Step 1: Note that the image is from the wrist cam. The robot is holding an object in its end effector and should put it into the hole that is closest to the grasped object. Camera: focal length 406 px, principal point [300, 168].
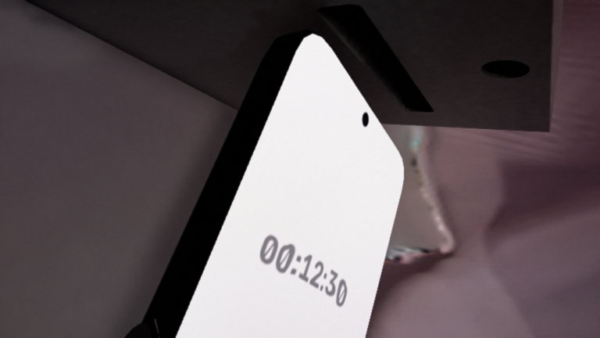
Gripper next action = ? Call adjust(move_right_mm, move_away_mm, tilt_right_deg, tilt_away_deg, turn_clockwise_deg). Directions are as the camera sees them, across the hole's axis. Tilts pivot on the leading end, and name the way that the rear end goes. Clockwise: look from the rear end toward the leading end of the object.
adjust(7.4, 1.1, 6, 17, 6)
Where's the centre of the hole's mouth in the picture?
[388, 72]
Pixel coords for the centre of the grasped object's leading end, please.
[356, 103]
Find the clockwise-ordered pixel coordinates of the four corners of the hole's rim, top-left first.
[313, 8], [358, 3], [435, 112], [404, 111]
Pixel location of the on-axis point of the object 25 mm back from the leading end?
[332, 178]
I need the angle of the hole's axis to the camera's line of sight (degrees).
68
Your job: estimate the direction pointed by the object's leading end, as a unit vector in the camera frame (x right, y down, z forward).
[0.32, -0.87, 0.38]
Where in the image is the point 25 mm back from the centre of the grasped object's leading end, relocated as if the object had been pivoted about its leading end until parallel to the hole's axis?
[340, 186]
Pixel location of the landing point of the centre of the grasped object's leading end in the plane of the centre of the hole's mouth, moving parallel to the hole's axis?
[363, 67]
